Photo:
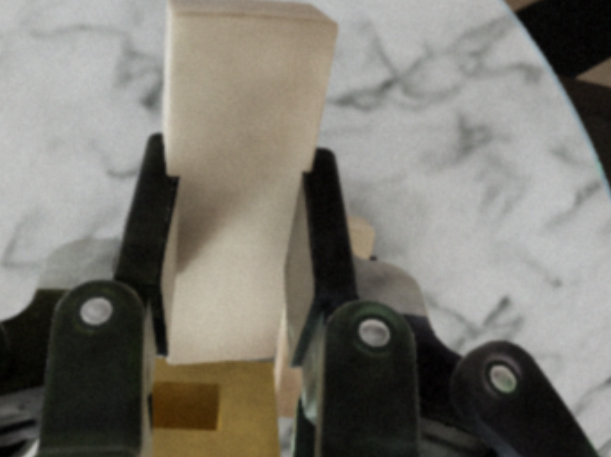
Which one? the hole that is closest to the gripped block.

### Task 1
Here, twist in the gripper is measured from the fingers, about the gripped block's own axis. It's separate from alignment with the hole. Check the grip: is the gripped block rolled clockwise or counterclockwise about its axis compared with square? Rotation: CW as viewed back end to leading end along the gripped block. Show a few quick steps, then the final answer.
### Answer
Across its leading end, its midline runs from [164, 342] to [268, 336]
Square in the fingers, that would run from [164, 336] to [269, 342]
So it's rolled about 10° counterclockwise
Answer: counterclockwise
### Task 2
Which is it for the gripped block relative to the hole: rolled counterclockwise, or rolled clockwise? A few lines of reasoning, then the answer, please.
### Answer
Across its leading end, its midline runs from [164, 342] to [268, 336]
Matched to the hole, that would run from [164, 336] to [269, 342]
So it's rolled about 9° counterclockwise
Answer: counterclockwise
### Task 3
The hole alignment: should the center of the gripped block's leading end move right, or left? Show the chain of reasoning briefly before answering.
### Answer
Leading end at [217, 339], hole at [173, 404]
Gap along the axis ≈ 25.5 mm
Pushed straight in, it lands at [212, 403]
Its miss has a component of 38.6 px right
Scale that way ≈ 3.69 px/mm
Offset = 38.6 / 3.69 = 10.5 mm
Answer: left
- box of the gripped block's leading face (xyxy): [162, 314, 274, 366]
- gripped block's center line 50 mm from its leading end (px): [235, 145]
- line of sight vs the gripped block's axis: 44°
